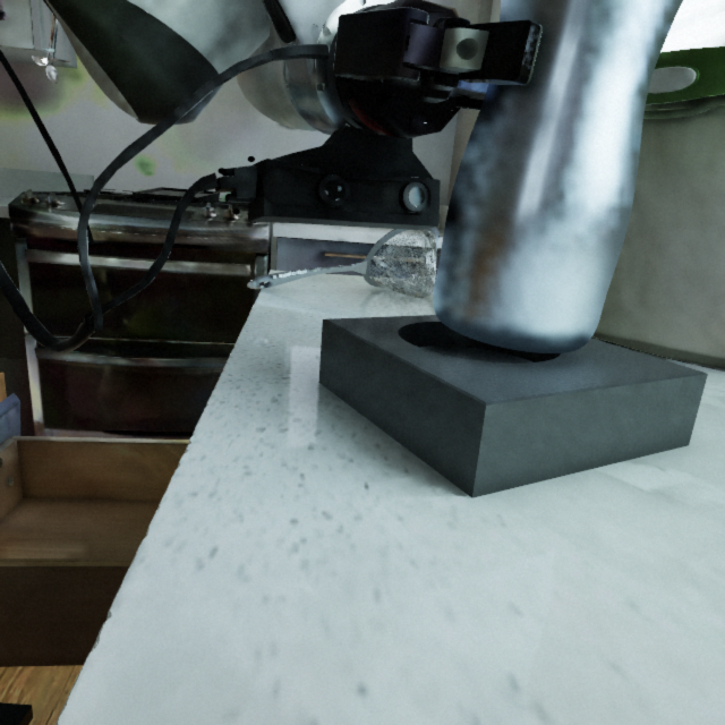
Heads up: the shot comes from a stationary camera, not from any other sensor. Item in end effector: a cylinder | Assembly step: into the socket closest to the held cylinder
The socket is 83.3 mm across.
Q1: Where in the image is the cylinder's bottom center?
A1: (507, 328)
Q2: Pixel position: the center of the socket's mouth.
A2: (477, 339)
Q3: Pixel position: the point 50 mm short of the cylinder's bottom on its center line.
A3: (531, 231)
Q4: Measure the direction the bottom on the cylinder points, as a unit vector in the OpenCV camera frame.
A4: [-0.14, 0.92, 0.36]
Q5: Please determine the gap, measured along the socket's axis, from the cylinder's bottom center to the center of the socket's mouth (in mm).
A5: 7 mm
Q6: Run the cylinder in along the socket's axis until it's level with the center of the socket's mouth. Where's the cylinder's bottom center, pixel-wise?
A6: (505, 341)
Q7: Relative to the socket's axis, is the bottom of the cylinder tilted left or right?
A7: left
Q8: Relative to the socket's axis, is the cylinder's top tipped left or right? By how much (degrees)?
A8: right, 4.4 degrees
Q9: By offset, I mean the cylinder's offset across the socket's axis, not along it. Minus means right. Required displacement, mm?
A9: 14 mm
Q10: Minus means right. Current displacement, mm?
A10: -14 mm
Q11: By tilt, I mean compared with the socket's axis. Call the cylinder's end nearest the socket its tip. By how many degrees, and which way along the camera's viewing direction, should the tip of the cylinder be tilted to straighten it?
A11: 3.6° toward the camera
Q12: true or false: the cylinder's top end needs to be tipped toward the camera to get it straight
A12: false
